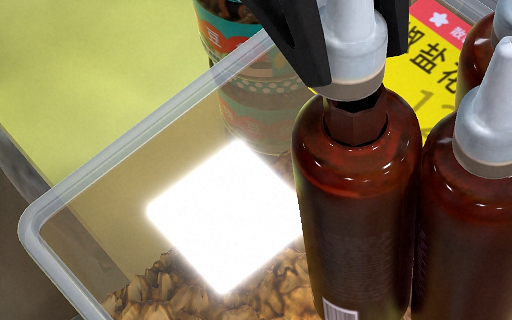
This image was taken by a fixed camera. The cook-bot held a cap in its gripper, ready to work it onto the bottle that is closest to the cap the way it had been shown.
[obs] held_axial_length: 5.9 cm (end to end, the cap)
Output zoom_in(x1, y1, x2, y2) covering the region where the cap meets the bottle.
zoom_in(250, 0, 440, 190)
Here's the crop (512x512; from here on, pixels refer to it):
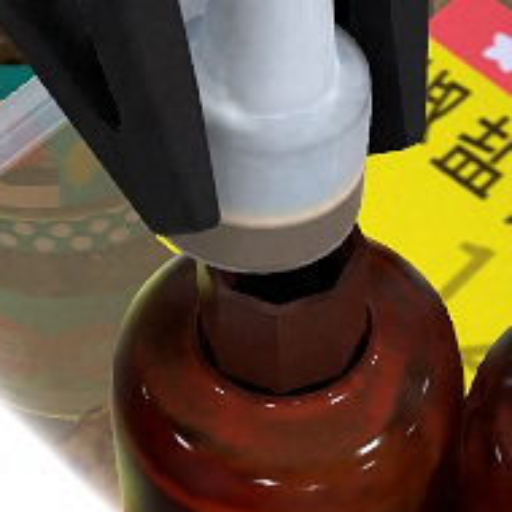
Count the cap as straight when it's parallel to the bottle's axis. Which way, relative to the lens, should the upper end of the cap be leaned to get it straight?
Toward the lens
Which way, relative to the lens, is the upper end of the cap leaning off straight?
Away from the lens
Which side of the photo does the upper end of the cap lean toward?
The right.
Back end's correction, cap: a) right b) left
b
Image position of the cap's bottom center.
(251, 195)
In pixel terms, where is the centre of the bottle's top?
(280, 244)
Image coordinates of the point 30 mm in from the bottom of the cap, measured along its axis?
(267, 17)
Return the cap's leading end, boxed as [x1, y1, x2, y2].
[142, 119, 360, 275]
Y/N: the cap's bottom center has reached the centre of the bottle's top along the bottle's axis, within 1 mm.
no
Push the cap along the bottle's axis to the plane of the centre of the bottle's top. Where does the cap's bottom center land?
(253, 246)
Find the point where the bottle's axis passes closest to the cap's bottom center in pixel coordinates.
(279, 193)
